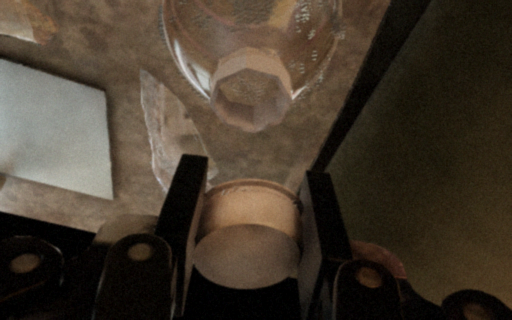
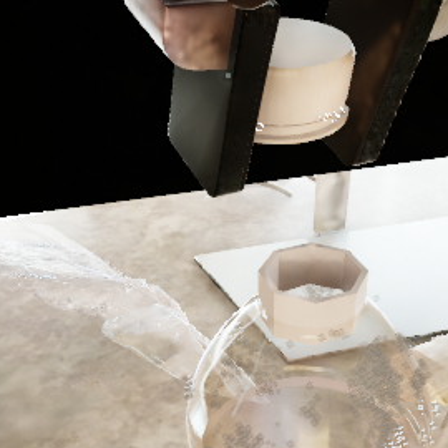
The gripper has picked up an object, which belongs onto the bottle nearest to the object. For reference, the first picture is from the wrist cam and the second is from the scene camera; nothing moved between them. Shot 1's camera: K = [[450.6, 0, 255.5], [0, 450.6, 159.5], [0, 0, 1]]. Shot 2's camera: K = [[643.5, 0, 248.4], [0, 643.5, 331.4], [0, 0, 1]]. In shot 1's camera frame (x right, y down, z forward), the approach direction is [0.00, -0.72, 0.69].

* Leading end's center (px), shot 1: (249, 217)
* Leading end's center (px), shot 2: (275, 111)

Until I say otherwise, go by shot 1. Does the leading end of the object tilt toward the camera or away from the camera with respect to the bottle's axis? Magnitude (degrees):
Away, 5.4 deg
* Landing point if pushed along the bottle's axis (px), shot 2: (274, 246)

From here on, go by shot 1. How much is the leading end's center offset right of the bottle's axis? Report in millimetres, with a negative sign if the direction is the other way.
0
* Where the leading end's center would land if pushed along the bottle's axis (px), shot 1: (250, 135)
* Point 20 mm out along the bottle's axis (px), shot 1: (249, 149)

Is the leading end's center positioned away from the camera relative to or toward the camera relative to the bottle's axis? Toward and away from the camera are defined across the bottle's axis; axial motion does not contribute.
Away

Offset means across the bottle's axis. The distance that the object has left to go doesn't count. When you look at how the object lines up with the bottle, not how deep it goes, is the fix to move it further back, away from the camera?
No
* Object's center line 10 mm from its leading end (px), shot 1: (249, 247)
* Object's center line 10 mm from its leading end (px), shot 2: (277, 62)
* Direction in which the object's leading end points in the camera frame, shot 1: [-0.02, -0.65, 0.76]
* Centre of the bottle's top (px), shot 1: (250, 102)
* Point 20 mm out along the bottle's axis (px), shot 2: (317, 189)
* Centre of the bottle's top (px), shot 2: (313, 270)

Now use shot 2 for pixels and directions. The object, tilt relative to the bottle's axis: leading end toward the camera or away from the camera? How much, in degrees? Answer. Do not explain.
Away, 4.7 deg

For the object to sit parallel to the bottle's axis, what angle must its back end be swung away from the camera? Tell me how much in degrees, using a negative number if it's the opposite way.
4.7
